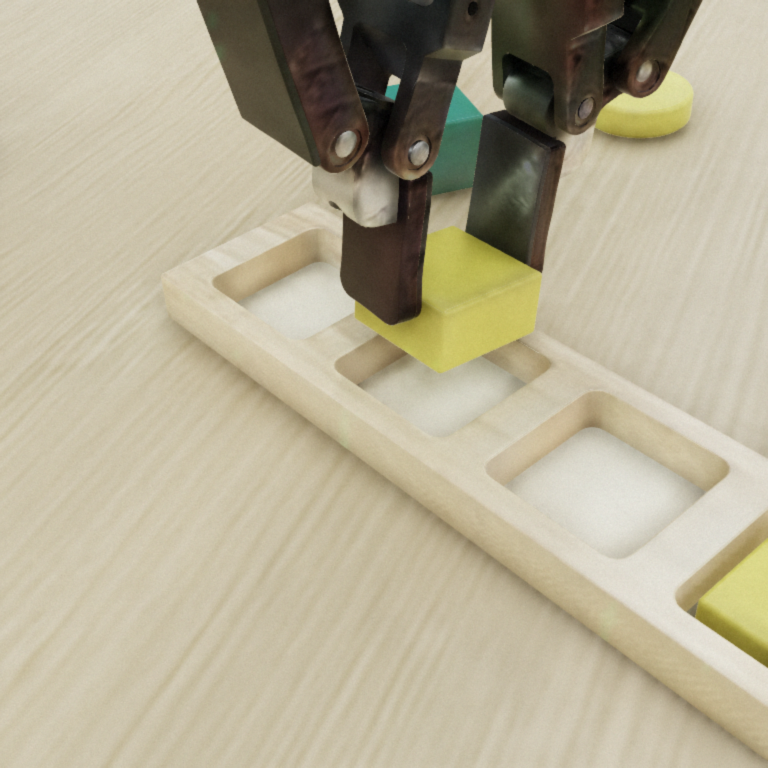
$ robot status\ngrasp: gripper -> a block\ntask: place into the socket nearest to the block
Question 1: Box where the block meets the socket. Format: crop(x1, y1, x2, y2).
crop(240, 160, 660, 580)
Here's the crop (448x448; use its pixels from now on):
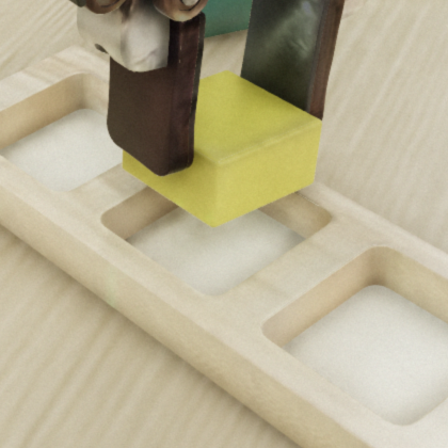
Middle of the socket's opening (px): (214, 217)
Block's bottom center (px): (217, 177)
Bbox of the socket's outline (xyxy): [92, 145, 338, 300]
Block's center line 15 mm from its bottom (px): (223, 118)
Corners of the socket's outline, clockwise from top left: (92, 217), (216, 145), (338, 217), (212, 300)
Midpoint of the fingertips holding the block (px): (214, 136)
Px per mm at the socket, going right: 4.4
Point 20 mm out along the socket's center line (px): (214, 145)
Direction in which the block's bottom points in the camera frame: [-0.06, 0.83, 0.56]
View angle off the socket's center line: 51°
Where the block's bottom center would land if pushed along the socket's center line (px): (217, 203)
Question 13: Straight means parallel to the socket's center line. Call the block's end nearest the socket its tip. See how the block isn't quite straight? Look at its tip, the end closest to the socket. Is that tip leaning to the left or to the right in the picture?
Left
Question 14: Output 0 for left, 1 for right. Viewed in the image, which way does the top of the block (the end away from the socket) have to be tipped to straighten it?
0
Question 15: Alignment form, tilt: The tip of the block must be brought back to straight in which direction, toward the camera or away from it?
The tip must be brought back 6° away from the camera.
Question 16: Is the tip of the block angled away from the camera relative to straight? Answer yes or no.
no
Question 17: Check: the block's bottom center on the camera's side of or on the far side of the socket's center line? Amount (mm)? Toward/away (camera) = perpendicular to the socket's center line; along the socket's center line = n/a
Far side, 5.2 mm
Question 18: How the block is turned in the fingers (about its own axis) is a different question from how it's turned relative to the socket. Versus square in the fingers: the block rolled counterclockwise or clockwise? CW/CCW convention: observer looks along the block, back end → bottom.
Counterclockwise
